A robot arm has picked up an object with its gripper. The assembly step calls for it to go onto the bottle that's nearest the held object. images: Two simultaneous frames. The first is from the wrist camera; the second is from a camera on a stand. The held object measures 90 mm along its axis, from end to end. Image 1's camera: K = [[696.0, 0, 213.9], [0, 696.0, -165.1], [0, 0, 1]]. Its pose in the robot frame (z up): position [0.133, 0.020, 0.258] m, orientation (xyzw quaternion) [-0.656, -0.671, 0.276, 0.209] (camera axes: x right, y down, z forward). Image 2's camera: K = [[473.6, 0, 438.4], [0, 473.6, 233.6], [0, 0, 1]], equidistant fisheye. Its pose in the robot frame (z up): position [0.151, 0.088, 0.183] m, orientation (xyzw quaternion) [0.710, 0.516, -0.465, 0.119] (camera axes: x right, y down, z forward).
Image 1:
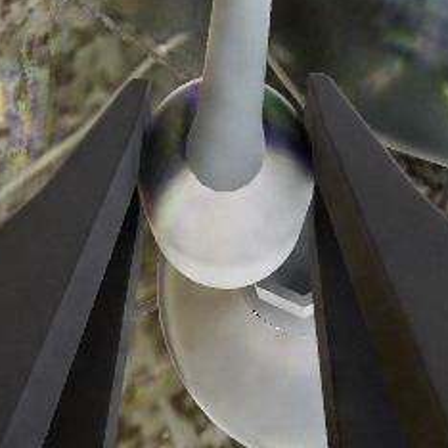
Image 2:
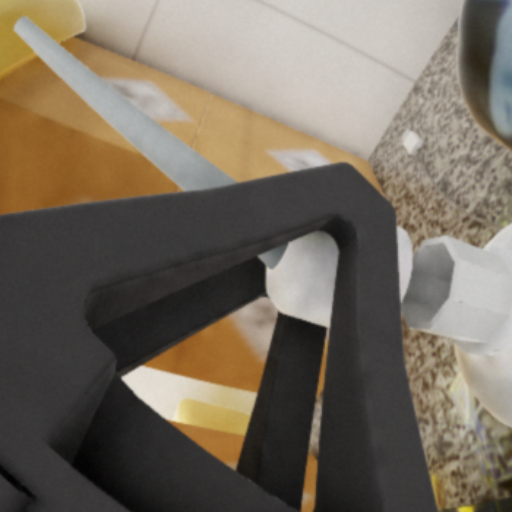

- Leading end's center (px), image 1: (225, 195)
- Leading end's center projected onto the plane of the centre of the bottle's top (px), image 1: (228, 203)
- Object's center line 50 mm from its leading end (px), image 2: (148, 189)
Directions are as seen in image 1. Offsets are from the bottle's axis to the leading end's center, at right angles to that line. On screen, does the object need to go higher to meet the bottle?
No
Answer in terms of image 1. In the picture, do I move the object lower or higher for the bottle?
Move it lower in the picture.
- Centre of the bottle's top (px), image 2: (426, 282)
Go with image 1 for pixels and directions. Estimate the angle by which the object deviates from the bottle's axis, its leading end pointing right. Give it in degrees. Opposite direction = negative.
-3.9
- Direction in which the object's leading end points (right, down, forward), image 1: [0.01, 0.66, 0.75]
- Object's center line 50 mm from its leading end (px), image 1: (225, 69)
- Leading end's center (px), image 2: (375, 280)
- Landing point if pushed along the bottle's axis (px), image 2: (394, 286)
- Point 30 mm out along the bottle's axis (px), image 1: (300, 182)
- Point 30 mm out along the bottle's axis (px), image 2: (285, 235)
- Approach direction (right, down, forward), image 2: [0.78, 0.31, 0.54]
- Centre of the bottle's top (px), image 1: (298, 232)
